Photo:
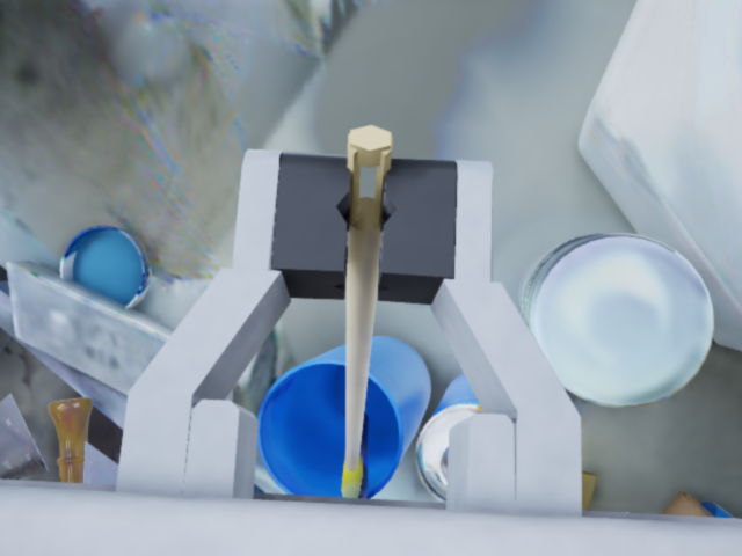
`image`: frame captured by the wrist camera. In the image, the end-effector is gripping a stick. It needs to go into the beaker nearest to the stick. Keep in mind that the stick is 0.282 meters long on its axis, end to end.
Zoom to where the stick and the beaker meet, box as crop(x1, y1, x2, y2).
crop(170, 206, 520, 556)
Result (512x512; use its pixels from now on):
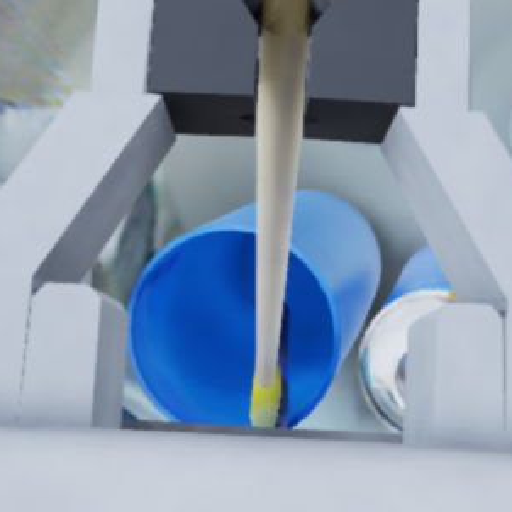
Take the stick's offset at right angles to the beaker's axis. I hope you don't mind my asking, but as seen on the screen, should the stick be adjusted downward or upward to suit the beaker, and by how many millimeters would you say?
Upward, 8.8 mm
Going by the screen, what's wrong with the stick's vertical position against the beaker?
It's low
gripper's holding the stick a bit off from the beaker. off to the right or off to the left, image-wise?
to the right
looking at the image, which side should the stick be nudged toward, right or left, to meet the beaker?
left
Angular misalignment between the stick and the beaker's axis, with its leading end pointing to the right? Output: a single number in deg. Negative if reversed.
-11
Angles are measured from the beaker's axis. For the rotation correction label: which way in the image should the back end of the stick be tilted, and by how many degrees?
Left, 11°
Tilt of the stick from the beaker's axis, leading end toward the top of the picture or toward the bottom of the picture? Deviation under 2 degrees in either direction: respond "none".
down
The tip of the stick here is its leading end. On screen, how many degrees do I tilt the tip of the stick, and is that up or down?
23°, up
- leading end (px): [265, 379]
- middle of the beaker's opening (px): [231, 334]
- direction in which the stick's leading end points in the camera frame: [-0.03, 0.37, 0.93]
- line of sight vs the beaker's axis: 18 degrees
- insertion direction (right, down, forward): [0.17, -0.02, 0.99]
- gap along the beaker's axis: 23.1 mm
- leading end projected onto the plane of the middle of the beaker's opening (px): [278, 362]
